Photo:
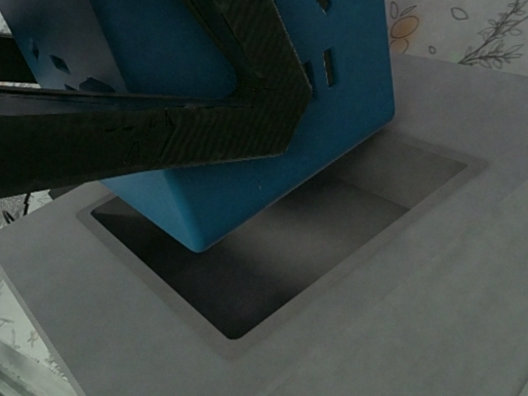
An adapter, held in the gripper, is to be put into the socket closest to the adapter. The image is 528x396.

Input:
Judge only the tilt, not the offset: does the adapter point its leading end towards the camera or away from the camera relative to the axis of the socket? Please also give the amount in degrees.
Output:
1° away
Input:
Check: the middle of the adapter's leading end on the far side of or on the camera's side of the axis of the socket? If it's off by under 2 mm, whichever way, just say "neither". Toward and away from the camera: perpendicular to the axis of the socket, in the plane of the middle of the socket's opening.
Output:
far side
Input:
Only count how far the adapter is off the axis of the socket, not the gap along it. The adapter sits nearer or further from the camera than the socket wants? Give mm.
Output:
Further, 20 mm.
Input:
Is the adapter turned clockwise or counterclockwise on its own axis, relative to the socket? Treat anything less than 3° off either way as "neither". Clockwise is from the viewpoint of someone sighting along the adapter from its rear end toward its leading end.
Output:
neither
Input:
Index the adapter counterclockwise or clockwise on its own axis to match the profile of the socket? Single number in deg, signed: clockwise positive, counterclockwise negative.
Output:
+1
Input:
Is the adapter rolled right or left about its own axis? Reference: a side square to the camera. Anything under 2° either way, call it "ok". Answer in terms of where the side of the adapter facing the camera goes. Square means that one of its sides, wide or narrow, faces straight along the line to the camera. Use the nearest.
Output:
right
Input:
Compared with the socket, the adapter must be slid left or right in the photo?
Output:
Right
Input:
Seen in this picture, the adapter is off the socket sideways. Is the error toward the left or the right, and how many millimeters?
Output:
Toward the left, 5 mm
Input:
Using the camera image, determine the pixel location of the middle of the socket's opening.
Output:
(264, 190)
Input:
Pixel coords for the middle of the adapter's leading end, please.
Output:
(233, 152)
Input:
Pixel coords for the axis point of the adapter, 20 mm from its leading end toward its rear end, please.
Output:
(209, 79)
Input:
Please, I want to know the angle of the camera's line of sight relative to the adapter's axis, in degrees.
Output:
61
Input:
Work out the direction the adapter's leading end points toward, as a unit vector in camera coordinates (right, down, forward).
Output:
[0.21, 0.75, 0.63]
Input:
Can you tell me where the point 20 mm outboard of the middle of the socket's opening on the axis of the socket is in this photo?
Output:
(241, 110)
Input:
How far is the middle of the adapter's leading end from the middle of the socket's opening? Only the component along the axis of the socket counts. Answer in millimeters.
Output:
1 mm
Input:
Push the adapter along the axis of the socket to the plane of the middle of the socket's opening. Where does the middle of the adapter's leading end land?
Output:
(234, 157)
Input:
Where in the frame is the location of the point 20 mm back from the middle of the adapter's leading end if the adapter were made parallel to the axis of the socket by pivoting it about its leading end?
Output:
(209, 78)
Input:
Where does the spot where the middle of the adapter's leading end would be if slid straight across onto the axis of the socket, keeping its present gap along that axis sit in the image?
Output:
(263, 185)
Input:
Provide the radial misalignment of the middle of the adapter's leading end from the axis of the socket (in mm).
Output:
20
